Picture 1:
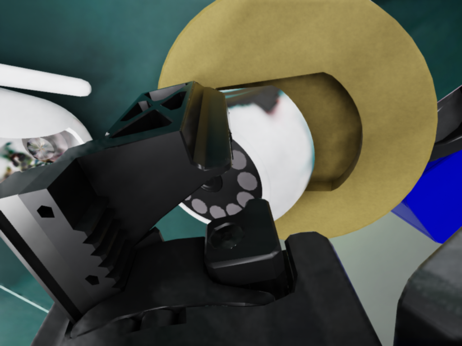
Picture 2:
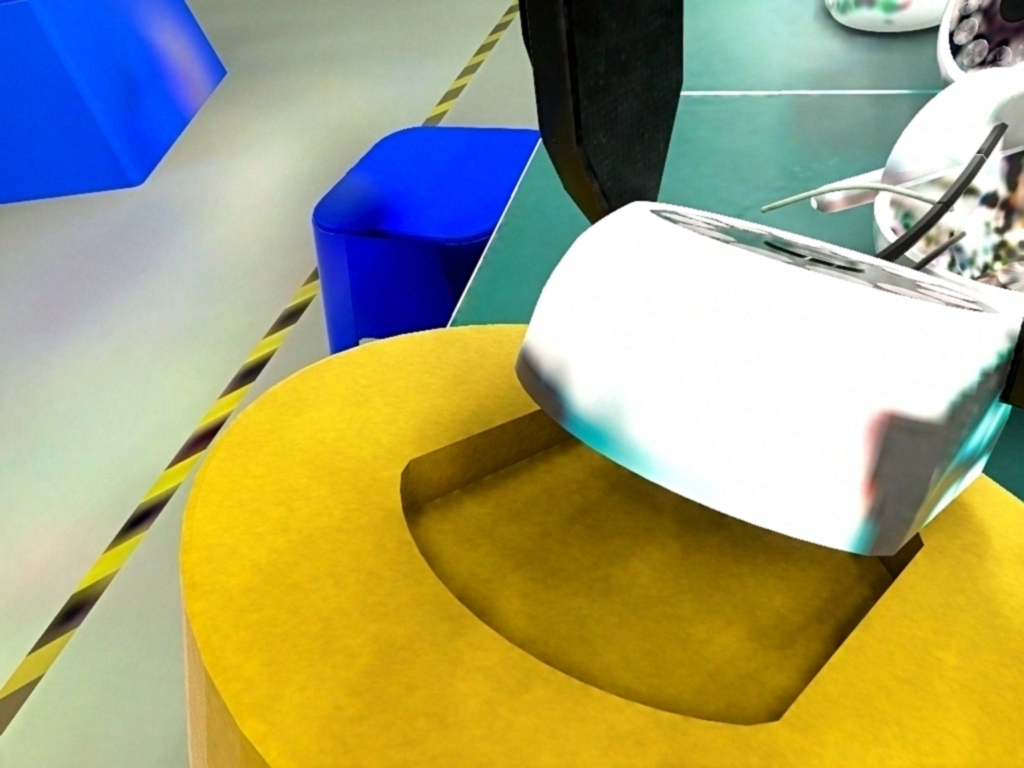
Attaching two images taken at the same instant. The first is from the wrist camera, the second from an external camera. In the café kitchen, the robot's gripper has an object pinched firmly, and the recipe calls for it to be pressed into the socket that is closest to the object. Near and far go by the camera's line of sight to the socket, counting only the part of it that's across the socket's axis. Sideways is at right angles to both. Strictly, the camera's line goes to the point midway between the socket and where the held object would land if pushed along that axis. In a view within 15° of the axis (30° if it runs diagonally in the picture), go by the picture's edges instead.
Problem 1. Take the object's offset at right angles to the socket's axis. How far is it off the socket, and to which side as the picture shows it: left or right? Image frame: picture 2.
9 mm to the right

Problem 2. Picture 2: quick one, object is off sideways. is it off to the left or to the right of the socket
to the right

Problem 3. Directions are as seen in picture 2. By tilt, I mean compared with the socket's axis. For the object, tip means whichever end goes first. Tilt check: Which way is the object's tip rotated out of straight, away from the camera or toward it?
The tip is rotated 8° toward the camera.

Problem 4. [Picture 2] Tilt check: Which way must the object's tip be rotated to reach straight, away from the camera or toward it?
The tip must be rotated 8° away from the camera.

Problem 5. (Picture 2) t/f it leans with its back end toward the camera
false

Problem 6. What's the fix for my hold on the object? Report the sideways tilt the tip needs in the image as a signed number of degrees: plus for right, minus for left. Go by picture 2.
3°

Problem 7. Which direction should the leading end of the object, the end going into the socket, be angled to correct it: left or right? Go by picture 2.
right

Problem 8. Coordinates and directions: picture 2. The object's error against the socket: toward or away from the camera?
Away
